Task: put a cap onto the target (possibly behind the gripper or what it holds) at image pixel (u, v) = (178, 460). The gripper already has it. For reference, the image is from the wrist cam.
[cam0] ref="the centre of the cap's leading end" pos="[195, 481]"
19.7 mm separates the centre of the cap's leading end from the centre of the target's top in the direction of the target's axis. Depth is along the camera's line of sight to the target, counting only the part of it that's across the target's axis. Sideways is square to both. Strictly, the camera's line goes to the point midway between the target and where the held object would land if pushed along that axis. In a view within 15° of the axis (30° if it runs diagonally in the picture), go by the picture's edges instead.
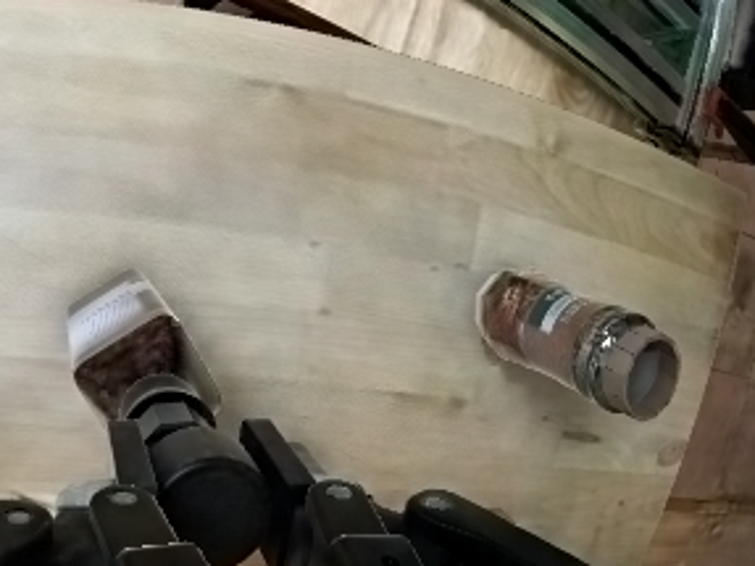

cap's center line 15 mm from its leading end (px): [208, 512]
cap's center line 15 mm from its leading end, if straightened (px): [209, 513]
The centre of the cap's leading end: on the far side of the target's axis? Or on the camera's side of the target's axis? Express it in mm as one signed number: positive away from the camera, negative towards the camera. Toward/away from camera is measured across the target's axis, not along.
-3
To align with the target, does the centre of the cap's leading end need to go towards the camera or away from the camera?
away
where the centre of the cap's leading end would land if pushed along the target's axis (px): [180, 446]
